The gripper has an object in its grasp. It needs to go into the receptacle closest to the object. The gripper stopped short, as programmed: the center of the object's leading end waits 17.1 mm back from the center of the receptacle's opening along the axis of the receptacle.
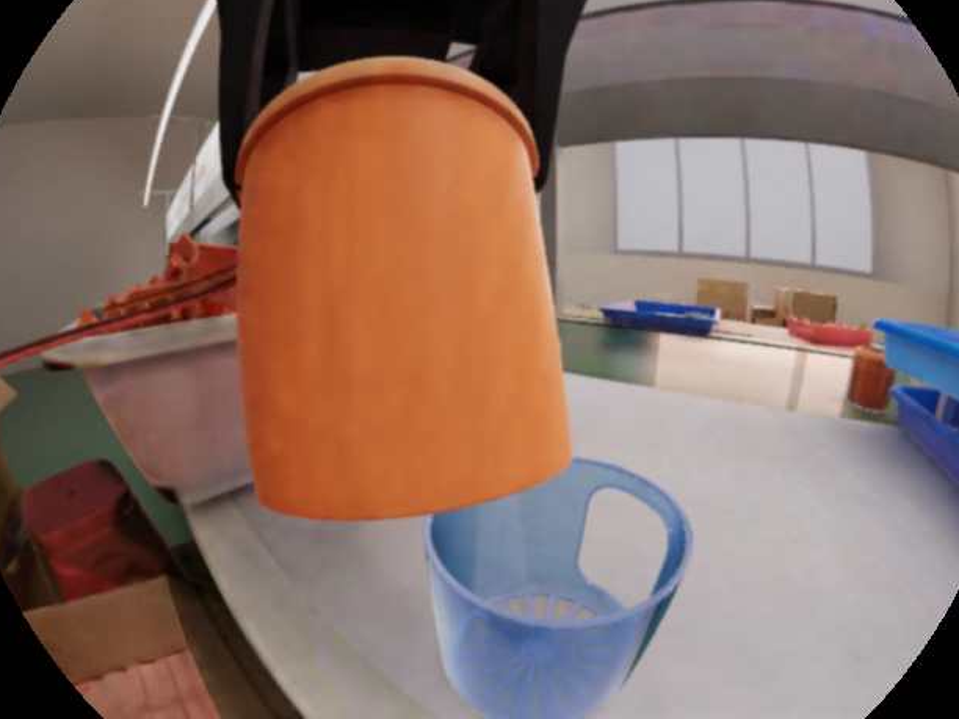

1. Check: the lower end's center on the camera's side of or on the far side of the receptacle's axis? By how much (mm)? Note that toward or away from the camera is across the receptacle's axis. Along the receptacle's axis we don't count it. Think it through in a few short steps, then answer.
Lower end at [414, 477], receptacle at [560, 518]
Gap along the axis ≈ 17.1 mm
Pushed straight in, it lands at [422, 554]
Its miss has a component of 39.7 px towards the camera
Scale that way ≈ 3.32 px/mm
Offset = 39.7 / 3.32 = 12.0 mm
Answer: Camera's side, 12.0 mm
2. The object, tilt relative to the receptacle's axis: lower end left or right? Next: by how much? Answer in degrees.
Right, 10°
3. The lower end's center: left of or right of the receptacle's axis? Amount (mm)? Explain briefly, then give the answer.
Lower end at [414, 477], receptacle at [560, 518]
Gap along the axis ≈ 17.1 mm
Pushed straight in, it lands at [422, 554]
Its miss has a component of 137.6 px left
Scale that way ≈ 5.24 px/mm
Offset = 137.6 / 5.24 = 26.3 mm
Answer: Left, 26.3 mm
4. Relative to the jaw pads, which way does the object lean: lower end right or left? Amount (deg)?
Right, 1°
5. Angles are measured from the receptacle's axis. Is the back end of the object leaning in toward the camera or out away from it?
away
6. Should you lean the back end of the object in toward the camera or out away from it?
toward
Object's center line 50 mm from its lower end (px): [387, 197]
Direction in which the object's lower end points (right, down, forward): [0.14, 0.97, -0.18]
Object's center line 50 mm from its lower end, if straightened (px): [406, 143]
